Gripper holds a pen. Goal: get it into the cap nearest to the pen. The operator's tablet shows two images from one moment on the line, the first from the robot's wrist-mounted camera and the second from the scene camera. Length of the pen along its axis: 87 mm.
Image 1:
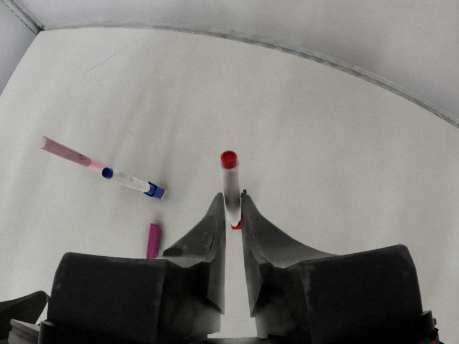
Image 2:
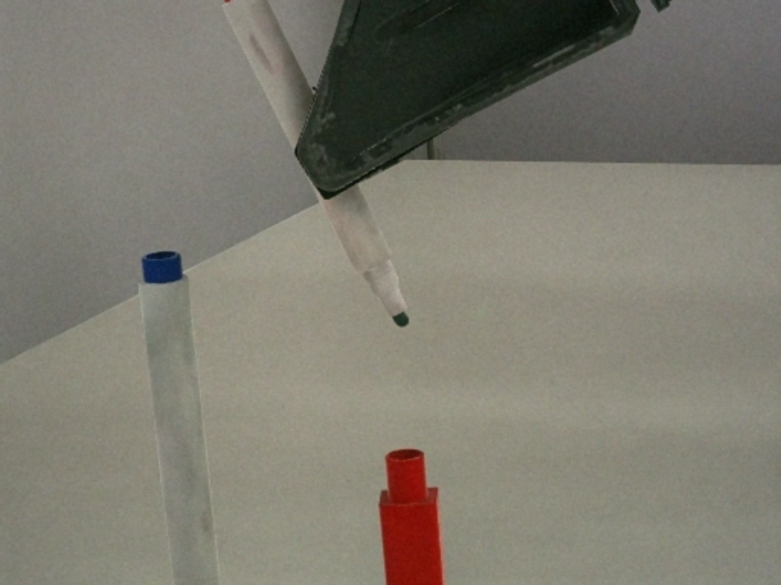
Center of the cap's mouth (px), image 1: (236, 222)
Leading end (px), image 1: (234, 225)
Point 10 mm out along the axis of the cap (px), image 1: (235, 222)
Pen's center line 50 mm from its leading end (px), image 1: (232, 194)
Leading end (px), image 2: (404, 326)
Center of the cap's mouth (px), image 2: (404, 454)
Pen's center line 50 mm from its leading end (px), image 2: (306, 127)
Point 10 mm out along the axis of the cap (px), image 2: (400, 412)
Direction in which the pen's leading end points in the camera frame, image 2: [0.44, 0.88, 0.16]
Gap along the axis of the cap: 30.0 mm
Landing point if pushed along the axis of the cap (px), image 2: (415, 452)
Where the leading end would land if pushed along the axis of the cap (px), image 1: (237, 225)

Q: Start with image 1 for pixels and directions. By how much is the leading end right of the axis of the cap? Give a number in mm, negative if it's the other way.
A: 0.8

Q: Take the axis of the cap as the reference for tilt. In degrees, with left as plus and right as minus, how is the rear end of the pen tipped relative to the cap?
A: -2°

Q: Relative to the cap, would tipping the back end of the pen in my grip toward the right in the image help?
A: No

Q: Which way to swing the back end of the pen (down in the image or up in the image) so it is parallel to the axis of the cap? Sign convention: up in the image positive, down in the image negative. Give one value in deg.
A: -22

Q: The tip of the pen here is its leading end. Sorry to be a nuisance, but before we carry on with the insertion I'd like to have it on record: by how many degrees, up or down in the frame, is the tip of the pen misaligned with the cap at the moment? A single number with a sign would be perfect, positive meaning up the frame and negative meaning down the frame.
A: -22°

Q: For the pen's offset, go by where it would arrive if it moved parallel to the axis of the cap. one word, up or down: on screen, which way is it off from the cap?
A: down

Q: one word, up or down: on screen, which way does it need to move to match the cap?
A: up

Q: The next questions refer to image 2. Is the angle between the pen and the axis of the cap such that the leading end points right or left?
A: Right
